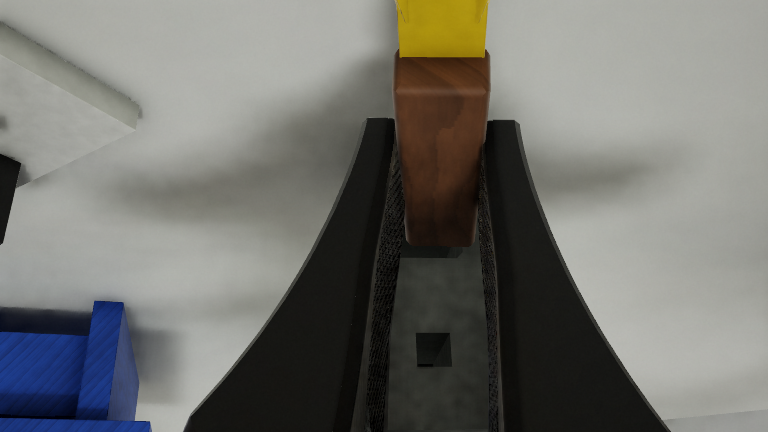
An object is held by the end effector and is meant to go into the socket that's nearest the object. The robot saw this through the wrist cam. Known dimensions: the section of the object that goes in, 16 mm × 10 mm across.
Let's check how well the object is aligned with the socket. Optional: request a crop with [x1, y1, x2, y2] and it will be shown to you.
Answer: [300, 80, 570, 350]
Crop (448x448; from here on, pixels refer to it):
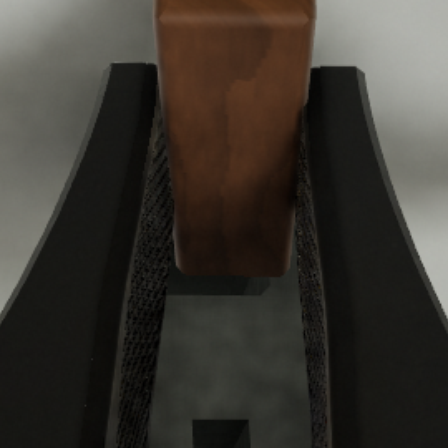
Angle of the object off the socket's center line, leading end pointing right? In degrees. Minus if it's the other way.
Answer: 8
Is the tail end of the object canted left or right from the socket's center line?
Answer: left
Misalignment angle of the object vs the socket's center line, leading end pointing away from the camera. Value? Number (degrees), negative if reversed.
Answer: 3
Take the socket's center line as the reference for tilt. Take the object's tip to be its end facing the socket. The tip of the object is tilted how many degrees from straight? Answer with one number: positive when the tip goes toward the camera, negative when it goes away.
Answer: -3°
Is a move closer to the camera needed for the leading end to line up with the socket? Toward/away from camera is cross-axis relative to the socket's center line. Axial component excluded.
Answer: no
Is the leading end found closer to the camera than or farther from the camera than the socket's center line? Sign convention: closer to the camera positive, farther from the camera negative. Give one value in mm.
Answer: 2
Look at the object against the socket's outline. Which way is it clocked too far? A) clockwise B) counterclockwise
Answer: A
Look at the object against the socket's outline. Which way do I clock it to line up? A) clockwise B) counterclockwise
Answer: B
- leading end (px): (233, 248)
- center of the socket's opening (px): (211, 260)
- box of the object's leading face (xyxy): [176, 216, 289, 281]
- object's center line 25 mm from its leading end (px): (233, 163)
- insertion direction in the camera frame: [-0.09, 0.45, 0.89]
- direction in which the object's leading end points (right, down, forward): [0.07, 0.44, 0.89]
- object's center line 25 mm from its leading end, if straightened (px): (264, 161)
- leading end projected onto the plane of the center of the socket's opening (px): (222, 278)
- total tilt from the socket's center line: 9°
